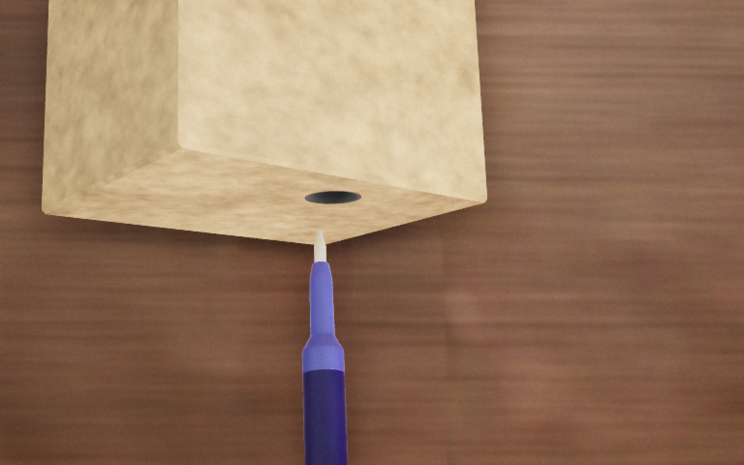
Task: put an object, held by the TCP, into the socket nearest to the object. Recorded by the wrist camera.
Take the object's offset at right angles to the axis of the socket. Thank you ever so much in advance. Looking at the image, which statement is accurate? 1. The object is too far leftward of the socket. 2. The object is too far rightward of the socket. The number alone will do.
1
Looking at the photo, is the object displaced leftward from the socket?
Yes
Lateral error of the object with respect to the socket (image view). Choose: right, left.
Left
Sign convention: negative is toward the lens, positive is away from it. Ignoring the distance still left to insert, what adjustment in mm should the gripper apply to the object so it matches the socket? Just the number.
2.7
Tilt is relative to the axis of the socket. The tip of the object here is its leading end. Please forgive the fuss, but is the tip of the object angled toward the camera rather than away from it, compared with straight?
No
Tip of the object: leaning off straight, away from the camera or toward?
Away
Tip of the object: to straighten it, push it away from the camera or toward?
Toward
